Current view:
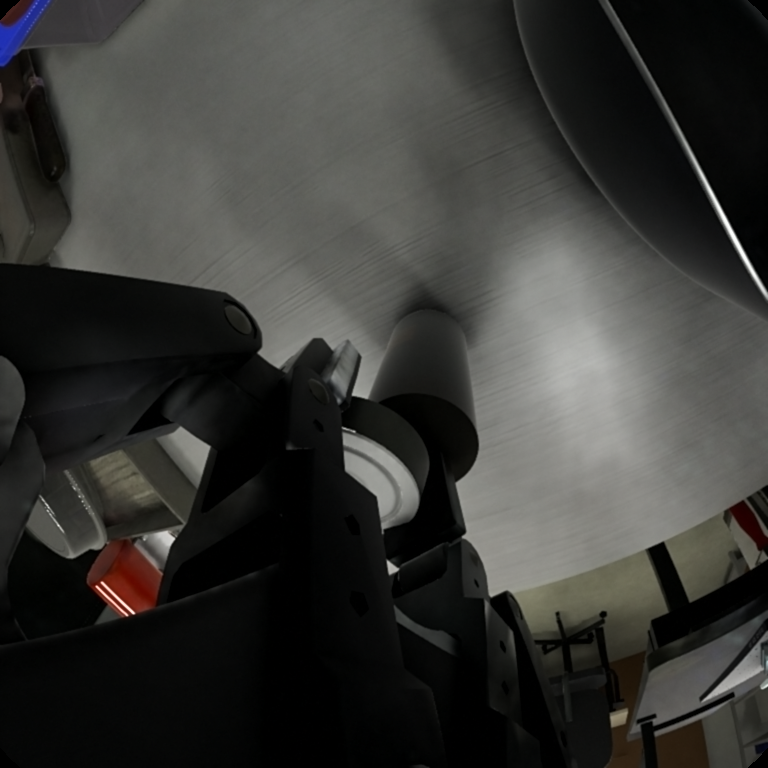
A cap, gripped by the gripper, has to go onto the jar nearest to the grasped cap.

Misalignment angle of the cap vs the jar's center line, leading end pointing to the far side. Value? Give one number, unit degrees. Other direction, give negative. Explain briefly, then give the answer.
Leading end at (357, 453)
10 mm back along its center line: (345, 479)
If it were straight, that would be at (349, 477)
The difference has a component of 3.6 px to the far side
At about 2.7 px/mm, that's 3.6 / 2.7 = 1.3 mm
Its back end leans asin(1.3 / 10) = 7° that way, so its leading end points to the near side
Answer: -7
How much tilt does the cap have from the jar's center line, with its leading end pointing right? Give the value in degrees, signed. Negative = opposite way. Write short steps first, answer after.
Leading end at (357, 453)
10 mm back along its center line: (345, 479)
If it were straight, that would be at (349, 477)
The difference has a component of 3.9 px left
At about 3.81 px/mm, that's 3.9 / 3.81 = 1.0 mm
Its back end leans asin(1.0 / 10) = 6° that way, so its leading end points right
Answer: 6
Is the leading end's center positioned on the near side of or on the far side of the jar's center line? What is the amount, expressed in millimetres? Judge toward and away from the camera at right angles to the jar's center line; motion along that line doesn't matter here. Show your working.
Leading end at (357, 453), jar at (415, 448)
Gap along the axis ≈ 15.0 mm
Pushed straight on, it lands at (367, 424)
Its miss has a component of 12.3 px to the near side
Scale that way ≈ 2.52 px/mm
Offset = 12.3 / 2.52 = 4.9 mm
Answer: 4.9 mm to the near side
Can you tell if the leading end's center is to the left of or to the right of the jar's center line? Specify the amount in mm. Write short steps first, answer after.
Leading end at (357, 453), jar at (415, 448)
Gap along the axis ≈ 15.0 mm
Pushed straight on, it lands at (367, 424)
Its miss has a component of 52.2 px left
Scale that way ≈ 3.15 px/mm
Offset = 52.2 / 3.15 = 16.6 mm
Answer: 16.6 mm left
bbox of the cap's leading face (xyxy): [293, 394, 428, 500]
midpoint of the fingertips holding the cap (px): (376, 416)
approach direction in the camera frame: [0.15, -0.46, 0.87]
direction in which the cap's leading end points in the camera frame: [0.27, -0.55, 0.79]
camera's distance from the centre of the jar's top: 11.8 cm
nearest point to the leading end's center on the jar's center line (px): (411, 479)
